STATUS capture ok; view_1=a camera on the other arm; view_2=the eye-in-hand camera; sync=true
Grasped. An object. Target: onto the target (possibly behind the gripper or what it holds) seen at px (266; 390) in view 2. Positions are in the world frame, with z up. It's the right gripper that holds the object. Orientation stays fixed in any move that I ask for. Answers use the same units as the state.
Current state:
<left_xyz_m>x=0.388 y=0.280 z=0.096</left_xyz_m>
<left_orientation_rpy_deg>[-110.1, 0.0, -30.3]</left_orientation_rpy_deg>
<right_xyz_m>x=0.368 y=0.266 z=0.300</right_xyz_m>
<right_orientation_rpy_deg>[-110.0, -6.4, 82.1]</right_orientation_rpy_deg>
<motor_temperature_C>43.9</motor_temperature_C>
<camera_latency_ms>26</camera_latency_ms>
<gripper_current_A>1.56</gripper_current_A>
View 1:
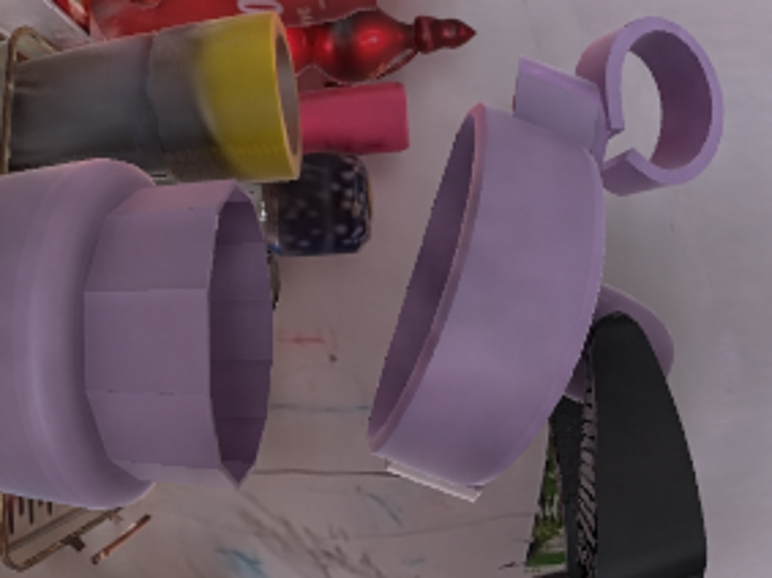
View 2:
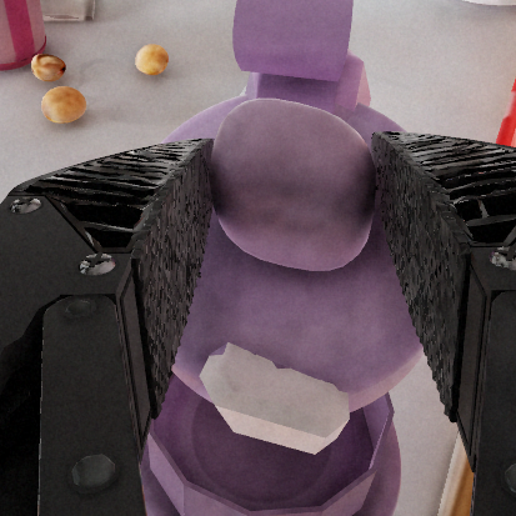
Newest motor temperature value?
43.9 C
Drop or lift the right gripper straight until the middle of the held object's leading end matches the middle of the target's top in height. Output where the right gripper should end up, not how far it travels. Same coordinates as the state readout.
x=0.368 y=0.266 z=0.258
